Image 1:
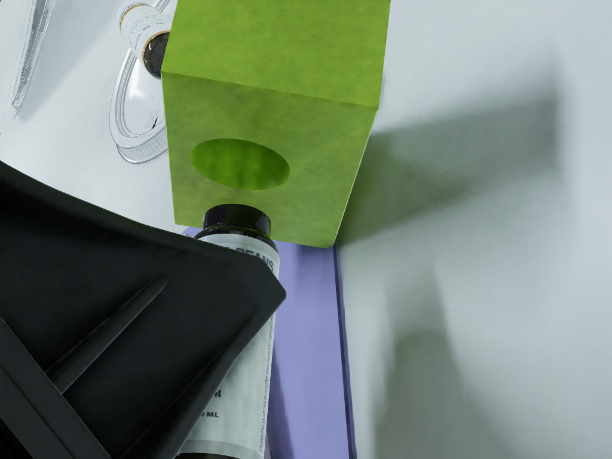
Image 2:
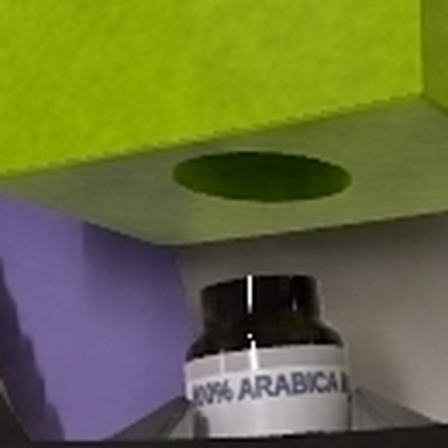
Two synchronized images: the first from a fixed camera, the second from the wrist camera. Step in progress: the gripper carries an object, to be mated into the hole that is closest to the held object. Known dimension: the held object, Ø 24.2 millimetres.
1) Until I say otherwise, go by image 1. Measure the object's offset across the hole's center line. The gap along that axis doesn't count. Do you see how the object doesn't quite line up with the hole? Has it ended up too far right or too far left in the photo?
It's ended up too far right.
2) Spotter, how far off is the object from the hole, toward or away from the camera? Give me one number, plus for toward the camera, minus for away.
-0.9 mm
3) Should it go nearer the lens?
Yes
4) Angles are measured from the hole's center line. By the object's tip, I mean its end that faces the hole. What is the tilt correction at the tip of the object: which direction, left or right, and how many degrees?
Right, 3°
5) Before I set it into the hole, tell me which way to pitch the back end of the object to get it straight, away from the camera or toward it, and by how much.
Away from the camera by 7°
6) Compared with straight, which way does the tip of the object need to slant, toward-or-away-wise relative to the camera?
Toward the camera
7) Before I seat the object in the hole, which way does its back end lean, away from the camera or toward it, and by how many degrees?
Toward the camera, by 7 degrees.
